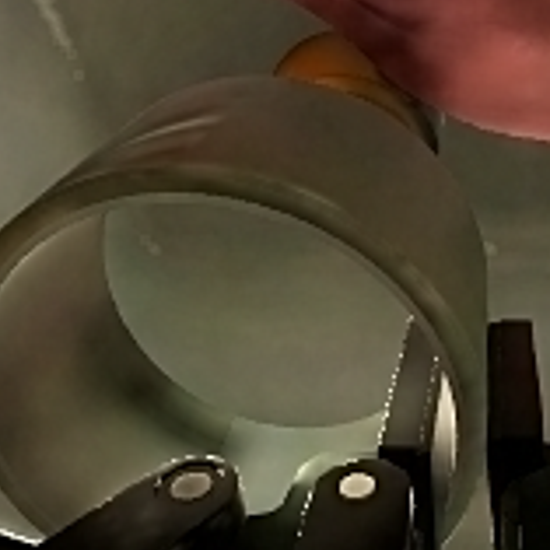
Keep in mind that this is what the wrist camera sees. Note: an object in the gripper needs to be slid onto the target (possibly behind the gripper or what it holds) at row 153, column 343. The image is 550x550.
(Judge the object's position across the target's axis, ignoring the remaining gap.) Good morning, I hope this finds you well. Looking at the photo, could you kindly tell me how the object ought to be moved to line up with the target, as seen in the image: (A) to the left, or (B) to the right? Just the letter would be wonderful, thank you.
B
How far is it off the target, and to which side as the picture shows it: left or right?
5.2 mm to the left
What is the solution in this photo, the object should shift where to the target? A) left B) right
B
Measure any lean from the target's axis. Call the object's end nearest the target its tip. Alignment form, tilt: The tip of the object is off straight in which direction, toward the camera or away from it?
The tip is off straight by 15° away from the camera.
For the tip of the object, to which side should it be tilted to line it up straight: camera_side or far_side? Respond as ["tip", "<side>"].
["tip", "camera_side"]
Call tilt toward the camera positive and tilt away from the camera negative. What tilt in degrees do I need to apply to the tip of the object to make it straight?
+15°
